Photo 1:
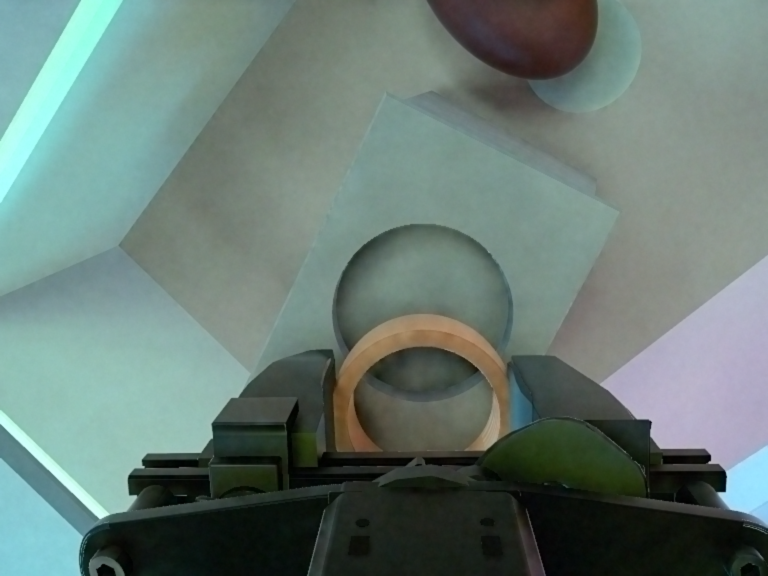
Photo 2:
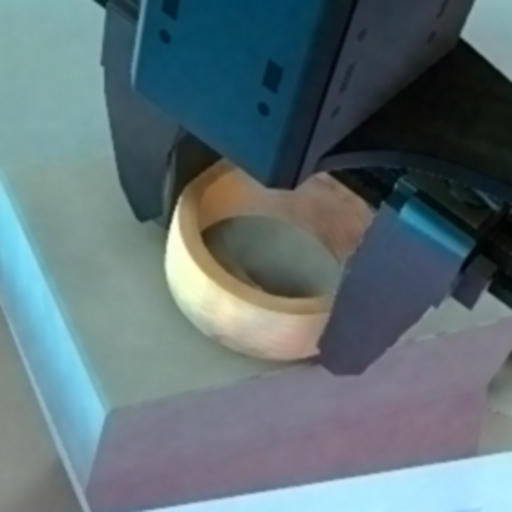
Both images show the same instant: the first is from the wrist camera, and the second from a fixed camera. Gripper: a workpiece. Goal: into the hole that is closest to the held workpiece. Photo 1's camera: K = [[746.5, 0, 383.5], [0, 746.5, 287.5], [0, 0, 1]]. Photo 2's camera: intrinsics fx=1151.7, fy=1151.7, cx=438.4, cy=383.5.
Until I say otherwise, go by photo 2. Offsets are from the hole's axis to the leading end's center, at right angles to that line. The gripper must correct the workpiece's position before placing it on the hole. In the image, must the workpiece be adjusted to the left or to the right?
To the right
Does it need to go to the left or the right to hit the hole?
right
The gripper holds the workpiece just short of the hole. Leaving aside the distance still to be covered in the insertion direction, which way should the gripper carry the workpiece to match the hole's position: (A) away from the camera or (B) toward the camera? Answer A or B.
A
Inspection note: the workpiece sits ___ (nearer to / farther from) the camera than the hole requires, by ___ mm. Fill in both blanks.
Nearer to, 17.9 mm
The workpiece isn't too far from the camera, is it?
No, it isn't.
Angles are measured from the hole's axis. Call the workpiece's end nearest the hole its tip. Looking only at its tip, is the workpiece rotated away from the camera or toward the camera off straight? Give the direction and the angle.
Away from the camera, 2.5°
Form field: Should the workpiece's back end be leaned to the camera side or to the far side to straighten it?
The back end should be leaned 2.5° to the far side.
